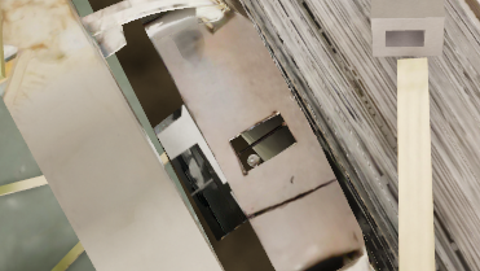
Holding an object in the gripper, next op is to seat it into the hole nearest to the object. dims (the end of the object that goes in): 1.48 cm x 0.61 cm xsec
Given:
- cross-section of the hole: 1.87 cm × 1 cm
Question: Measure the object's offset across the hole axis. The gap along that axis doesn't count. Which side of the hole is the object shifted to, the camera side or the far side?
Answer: The far side, 12 mm.
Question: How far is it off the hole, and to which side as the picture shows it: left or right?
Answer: 3 mm to the right
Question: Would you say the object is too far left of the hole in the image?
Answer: No
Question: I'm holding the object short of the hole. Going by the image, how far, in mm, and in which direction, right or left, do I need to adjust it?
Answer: 3 mm, left
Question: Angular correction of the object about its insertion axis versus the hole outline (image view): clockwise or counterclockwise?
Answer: clockwise
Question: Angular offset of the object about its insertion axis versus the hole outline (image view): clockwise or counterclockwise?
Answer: counterclockwise
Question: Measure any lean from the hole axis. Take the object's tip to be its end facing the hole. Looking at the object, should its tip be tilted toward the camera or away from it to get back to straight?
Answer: away
